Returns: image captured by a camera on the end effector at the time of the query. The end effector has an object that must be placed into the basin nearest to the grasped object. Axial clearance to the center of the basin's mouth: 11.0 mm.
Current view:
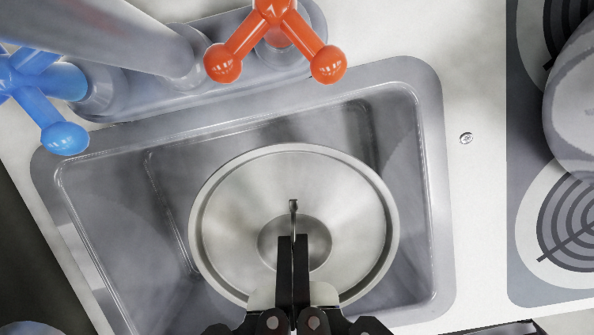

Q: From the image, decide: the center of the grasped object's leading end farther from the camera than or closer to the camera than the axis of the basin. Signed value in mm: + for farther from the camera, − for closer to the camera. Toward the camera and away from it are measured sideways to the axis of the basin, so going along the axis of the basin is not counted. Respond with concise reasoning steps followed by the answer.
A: Leading end at (294, 235), basin at (257, 240)
Gap along the axis ≈ 11.0 mm
Pushed straight in, it lands at (294, 226)
Its miss has a component of 19.8 px closer to the camera
Scale that way ≈ 1.34 px/mm
Offset = 19.8 / 1.34 = 14.8 mm
=> -14.8

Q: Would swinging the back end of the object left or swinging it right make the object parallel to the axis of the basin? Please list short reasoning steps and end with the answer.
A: Leading end at (294, 235)
10 mm back along its center line: (294, 246)
If it were straight, that would be at (294, 244)
The difference has a component of 0.7 px right
At about 1.74 px/mm, that's 0.7 / 1.74 = 0.4 mm
Its back end leans asin(0.4 / 10) = 2° that way, so its leading end points left
=> Left

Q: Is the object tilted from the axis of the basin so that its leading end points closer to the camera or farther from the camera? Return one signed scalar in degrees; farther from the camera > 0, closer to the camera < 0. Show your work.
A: If it were straight, the object would be seen about 32° from end-on
It's seen about 38° from end-on
Its back end leans 38 - 32 = 6° farther from the camera, so its leading end points closer to the camera
=> -6
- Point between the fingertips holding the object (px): (293, 247)
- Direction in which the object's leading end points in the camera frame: [-0.02, -0.35, 0.94]
